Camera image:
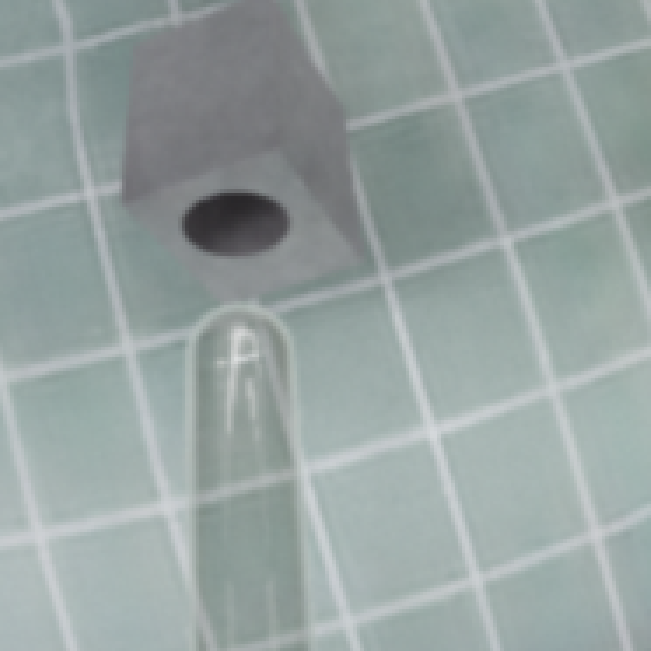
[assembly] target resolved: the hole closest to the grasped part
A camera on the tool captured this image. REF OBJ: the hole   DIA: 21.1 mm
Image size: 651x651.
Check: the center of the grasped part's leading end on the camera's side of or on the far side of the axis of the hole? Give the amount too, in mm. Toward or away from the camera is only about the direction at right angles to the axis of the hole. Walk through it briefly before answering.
Leading end at [238, 311], hole at [236, 225]
Gap along the axis ≈ 21.1 mm
Pushed straight in, it lands at [235, 218]
Its miss has a component of 6.6 px towards the camera
Scale that way ≈ 3.08 px/mm
Offset = 6.6 / 3.08 = 2.1 mm
Answer: 2.1 mm to the camera's side
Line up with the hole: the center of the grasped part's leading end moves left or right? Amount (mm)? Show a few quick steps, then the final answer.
Leading end at [238, 311], hole at [236, 225]
Gap along the axis ≈ 21.1 mm
Pushed straight in, it lands at [235, 218]
Its miss has a component of 0.5 px left
Scale that way ≈ 5.12 px/mm
Offset = 0.5 / 5.12 = 0.1 mm
Answer: 0.1 mm right
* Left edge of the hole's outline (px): [182, 226]
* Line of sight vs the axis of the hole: 53°
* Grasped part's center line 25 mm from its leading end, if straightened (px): [243, 437]
